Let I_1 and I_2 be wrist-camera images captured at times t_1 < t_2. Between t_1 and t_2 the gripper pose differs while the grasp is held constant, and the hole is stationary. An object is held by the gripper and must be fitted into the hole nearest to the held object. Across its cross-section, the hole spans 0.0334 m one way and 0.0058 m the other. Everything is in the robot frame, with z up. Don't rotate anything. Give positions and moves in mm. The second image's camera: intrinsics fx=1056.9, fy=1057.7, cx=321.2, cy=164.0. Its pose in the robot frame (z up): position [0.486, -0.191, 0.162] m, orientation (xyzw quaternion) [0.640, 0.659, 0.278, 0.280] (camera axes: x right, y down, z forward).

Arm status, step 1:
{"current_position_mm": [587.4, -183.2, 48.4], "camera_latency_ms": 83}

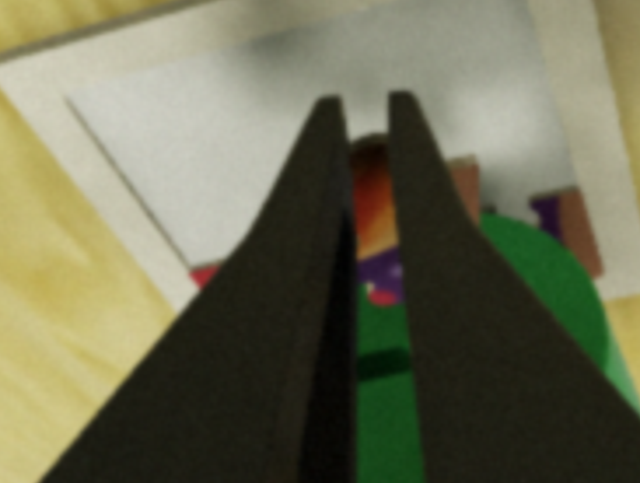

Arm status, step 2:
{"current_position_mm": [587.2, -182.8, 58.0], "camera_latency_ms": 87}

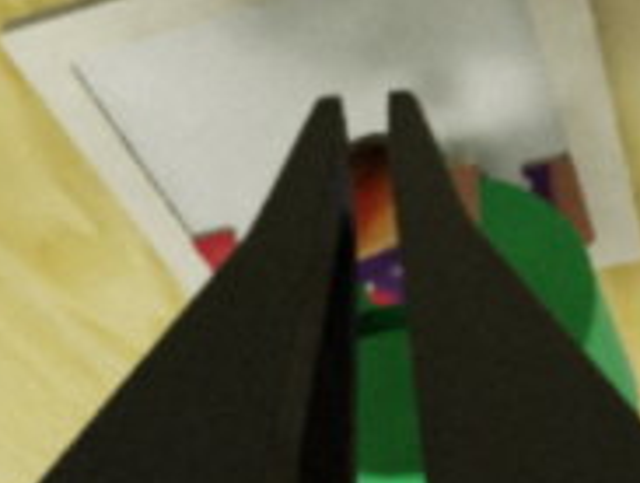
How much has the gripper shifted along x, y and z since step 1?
[-0.2, 0.4, 9.6]
